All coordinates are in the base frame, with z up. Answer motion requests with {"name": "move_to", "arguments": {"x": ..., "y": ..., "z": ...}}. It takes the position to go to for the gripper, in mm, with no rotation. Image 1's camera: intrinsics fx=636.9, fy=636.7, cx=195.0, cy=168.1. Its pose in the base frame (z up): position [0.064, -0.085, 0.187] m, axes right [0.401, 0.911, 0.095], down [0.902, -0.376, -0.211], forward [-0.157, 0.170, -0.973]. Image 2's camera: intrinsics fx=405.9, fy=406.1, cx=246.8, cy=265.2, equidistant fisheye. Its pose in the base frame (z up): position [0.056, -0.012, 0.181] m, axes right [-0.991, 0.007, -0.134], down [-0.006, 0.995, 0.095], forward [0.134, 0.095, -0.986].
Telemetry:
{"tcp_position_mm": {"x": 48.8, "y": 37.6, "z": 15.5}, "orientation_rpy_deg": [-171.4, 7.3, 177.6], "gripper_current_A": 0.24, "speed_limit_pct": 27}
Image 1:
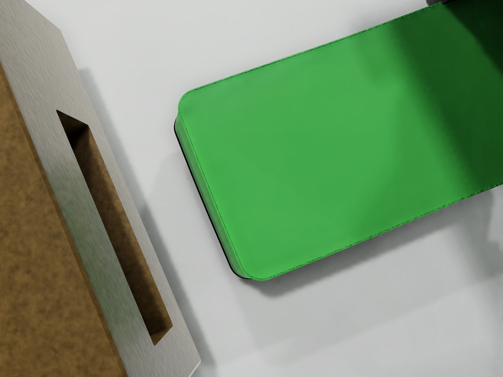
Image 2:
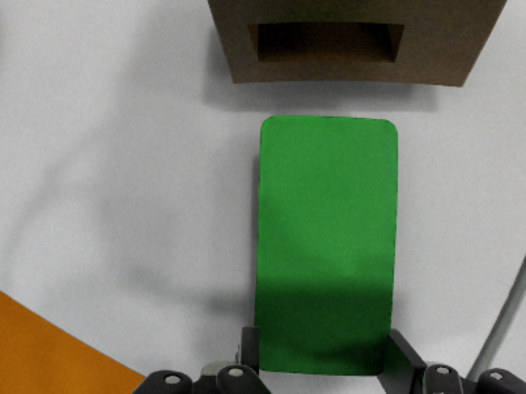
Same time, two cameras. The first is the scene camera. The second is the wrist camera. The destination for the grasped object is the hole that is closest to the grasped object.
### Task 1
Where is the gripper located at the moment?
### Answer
{"x": 48.8, "y": 37.6, "z": 15.5}

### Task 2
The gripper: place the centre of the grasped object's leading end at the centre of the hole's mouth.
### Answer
{"name": "move_to", "arguments": {"x": 50.0, "y": 12.2, "z": 40.3}}
